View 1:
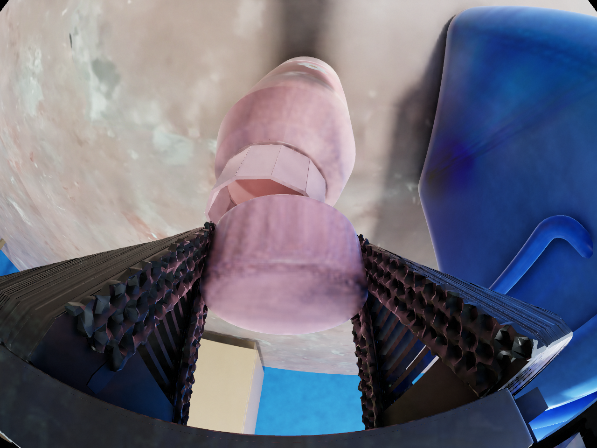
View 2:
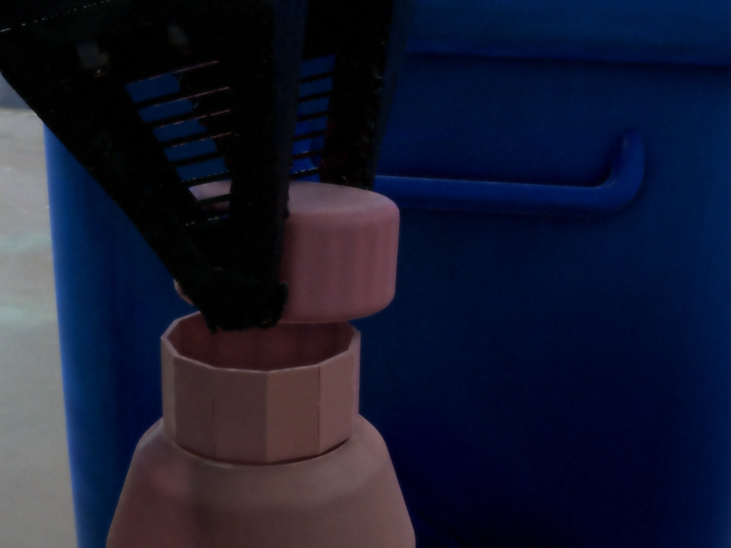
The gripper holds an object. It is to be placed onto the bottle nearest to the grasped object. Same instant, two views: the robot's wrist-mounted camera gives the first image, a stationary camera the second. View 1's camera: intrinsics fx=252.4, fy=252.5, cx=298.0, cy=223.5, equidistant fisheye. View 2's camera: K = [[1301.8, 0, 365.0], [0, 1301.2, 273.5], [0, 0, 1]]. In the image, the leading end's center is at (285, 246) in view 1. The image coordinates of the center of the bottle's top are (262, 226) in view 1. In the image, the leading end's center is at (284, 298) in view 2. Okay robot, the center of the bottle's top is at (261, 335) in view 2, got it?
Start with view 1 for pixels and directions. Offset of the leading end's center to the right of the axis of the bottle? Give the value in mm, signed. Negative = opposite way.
+9.9
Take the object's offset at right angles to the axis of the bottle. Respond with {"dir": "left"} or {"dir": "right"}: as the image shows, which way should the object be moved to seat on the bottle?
{"dir": "left"}
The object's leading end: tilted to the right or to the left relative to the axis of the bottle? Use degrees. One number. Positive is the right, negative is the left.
-6
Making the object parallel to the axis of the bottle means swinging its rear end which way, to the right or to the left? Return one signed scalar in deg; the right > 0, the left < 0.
-6
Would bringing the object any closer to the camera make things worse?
No
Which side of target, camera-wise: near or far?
Far.
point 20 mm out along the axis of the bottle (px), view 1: (251, 268)
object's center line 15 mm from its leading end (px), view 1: (284, 281)
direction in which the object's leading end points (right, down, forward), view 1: [-0.01, -0.72, 0.70]
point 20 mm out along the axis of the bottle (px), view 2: (260, 255)
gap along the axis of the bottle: 6.5 mm
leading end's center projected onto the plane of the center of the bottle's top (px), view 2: (284, 323)
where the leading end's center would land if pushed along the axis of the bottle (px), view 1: (287, 234)
